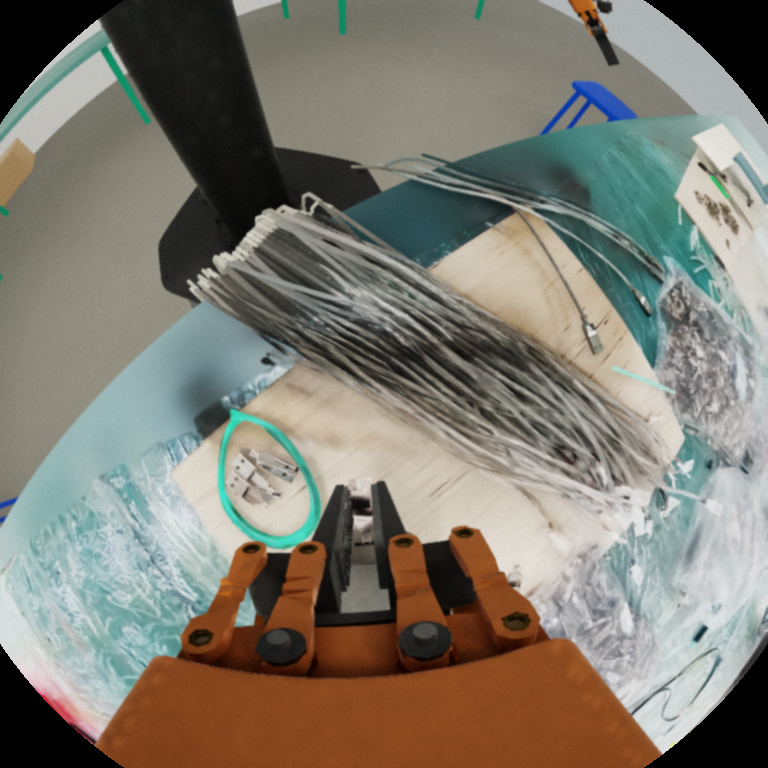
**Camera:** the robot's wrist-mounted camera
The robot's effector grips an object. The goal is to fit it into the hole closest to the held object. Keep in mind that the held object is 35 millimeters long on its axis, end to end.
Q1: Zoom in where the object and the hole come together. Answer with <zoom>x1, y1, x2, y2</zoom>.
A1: <zoom>310, 450, 420, 560</zoom>
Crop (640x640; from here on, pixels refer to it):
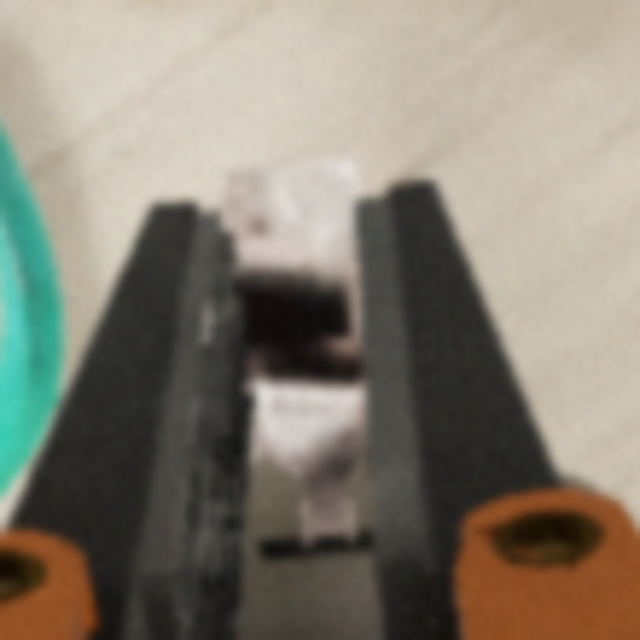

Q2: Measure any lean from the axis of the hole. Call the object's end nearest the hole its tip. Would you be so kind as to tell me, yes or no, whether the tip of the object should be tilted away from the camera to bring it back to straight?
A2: Yes

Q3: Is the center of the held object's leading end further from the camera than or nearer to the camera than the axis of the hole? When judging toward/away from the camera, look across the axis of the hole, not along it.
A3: nearer

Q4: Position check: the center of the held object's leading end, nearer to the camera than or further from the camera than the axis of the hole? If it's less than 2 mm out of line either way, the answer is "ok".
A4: nearer
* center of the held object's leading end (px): (330, 539)
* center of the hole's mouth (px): (326, 544)
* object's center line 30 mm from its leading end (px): (294, 220)
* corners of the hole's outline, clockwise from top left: (256, 540), (397, 527), (398, 548), (253, 561)
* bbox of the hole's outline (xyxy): [253, 527, 398, 561]
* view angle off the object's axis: 77 degrees
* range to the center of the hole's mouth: 17.9 cm
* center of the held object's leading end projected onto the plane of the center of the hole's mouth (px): (333, 558)
